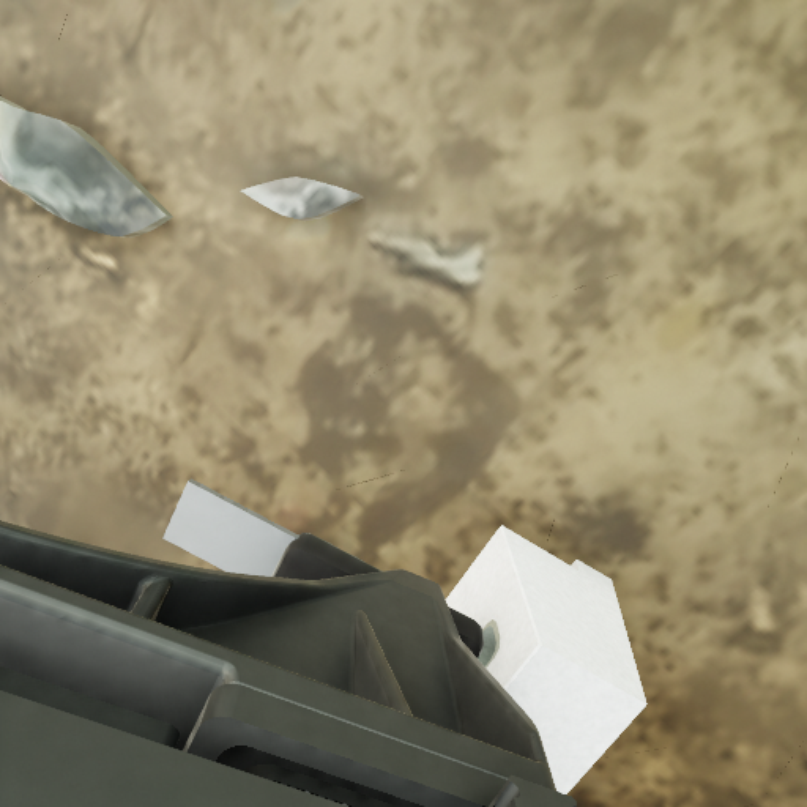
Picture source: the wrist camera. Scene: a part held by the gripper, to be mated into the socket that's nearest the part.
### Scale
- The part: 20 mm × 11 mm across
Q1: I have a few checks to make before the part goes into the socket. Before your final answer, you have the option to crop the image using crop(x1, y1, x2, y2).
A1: crop(220, 420, 540, 740)
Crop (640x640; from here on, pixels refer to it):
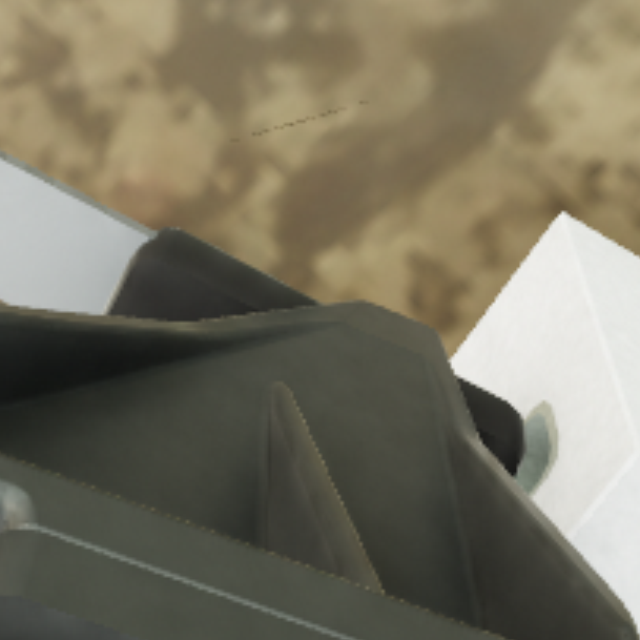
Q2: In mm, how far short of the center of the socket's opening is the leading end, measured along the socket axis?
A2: 2 mm
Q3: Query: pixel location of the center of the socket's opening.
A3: [502, 488]
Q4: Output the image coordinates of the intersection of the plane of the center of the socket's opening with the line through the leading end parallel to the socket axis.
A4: [511, 495]
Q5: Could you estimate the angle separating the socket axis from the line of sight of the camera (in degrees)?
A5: 65.2°
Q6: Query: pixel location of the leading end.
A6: [500, 489]
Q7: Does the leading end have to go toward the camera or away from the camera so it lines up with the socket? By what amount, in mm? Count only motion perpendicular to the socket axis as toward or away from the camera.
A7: Away, 3 mm
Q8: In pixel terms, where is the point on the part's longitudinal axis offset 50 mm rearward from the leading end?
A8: [158, 308]
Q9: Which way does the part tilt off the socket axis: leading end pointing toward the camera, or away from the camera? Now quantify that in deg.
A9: Toward, 9.4°
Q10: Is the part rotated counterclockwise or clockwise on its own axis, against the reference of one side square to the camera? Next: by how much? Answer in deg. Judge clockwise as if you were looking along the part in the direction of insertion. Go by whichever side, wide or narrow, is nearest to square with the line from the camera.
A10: Clockwise, 32.1°
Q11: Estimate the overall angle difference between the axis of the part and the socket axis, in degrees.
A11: 9.4°
